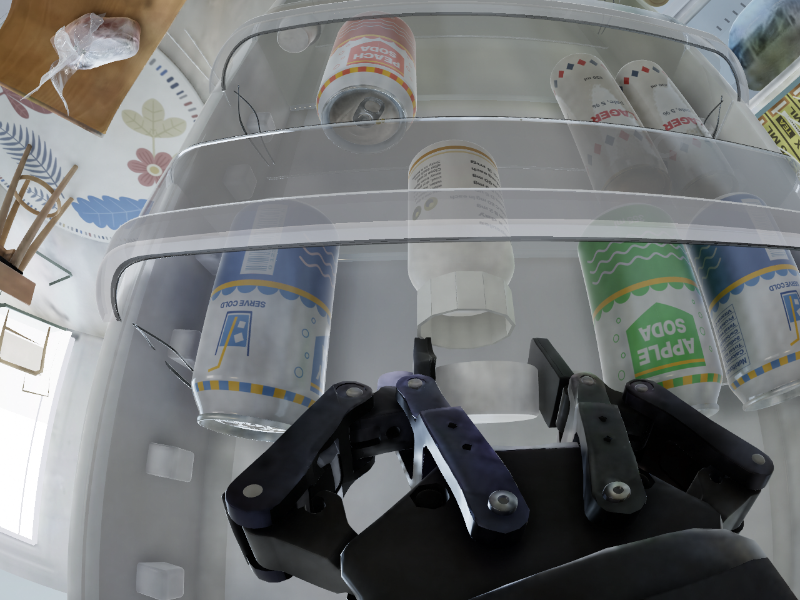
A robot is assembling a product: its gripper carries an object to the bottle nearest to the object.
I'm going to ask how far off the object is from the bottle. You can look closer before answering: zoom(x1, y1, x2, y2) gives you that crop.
zoom(390, 270, 590, 470)
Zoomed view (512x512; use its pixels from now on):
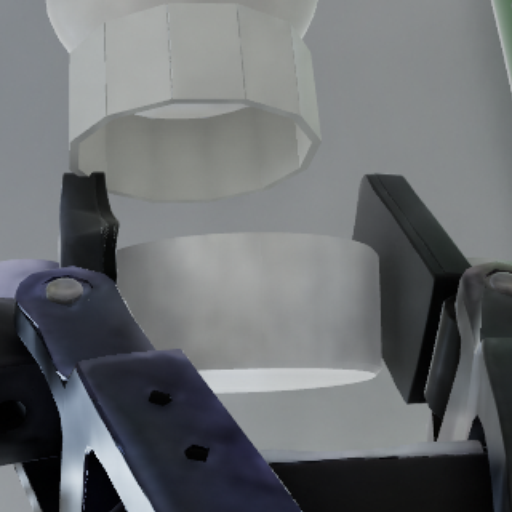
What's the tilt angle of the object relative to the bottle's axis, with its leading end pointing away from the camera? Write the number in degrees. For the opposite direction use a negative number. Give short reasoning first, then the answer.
Leading end at x=237, y=263
10 mm back along its center line: x=238, y=327
If it were straight, that would be at x=240, y=325
The difference has a component of 1.8 px further from the camera
At about 1.6 px/mm, that's 1.8 / 1.6 = 1.1 mm
Its back end leans asin(1.1 / 10) = 6° that way, so its leading end points nearer to the camera
Answer: -6
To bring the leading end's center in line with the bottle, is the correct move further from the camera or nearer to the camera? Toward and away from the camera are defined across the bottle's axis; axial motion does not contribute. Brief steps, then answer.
Leading end at x=237, y=263, bottle at x=193, y=157
Gap along the axis ≈ 12.6 mm
Pushed straight on, it lands at x=232, y=189
Its miss has a component of 34.2 px further from the camera
Scale that way ≈ 2.49 px/mm
Offset = 34.2 / 2.49 = 13.7 mm
Answer: nearer
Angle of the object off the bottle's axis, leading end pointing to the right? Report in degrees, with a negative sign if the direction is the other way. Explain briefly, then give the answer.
Leading end at x=237, y=263
10 mm back along its center line: x=238, y=327
If it were straight, that would be at x=240, y=325
The difference has a component of 1.9 px to the left
At about 6.5 px/mm, that's 1.9 / 6.5 = 0.3 mm
Its back end leans asin(0.3 / 10) = 2° that way, so its leading end points to the right
Answer: 2
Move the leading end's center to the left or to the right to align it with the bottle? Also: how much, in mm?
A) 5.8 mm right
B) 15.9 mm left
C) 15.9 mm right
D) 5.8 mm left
D
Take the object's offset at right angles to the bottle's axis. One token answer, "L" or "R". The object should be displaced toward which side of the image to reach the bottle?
L
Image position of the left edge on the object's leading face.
x=96, y=267
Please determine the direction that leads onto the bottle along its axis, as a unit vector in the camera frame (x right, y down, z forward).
[0.02, -0.88, 0.47]
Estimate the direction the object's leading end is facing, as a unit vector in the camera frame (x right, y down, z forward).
[0.03, -0.93, 0.37]
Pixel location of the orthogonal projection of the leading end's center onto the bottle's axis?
x=197, y=237
